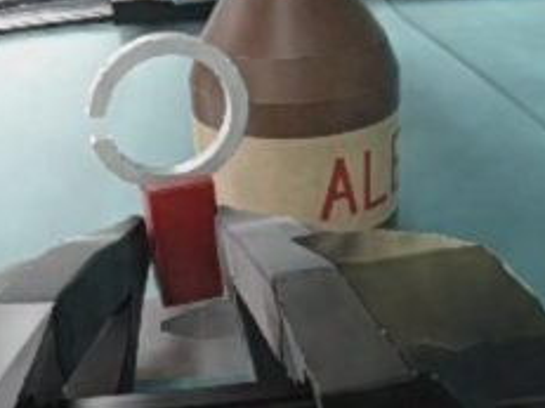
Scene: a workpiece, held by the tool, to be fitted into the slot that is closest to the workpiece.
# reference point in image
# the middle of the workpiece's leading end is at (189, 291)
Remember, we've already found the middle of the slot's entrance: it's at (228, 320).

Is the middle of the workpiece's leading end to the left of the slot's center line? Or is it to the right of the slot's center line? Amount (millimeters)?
7.8 mm left
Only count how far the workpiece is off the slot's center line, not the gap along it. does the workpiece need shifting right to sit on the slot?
yes
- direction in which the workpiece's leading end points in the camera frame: [0.13, 0.90, 0.42]
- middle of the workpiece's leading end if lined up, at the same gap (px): (227, 309)
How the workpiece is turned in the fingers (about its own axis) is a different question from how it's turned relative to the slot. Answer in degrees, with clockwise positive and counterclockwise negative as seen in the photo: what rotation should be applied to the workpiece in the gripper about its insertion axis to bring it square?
+9°
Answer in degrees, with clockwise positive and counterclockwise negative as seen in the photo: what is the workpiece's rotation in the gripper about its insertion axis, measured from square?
-9°
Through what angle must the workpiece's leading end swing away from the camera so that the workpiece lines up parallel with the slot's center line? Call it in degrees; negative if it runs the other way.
-1
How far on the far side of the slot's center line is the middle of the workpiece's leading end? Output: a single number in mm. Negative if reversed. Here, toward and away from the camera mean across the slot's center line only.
8.2
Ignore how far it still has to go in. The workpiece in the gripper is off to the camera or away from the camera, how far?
Away from the camera, 8.2 mm.
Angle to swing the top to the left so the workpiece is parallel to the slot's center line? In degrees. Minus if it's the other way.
0
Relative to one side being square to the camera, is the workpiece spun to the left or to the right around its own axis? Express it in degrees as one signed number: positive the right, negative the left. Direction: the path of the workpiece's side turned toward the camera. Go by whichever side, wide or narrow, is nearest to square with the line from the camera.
8
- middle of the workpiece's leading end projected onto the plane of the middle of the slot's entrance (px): (190, 302)
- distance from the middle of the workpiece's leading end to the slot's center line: 11.3 mm
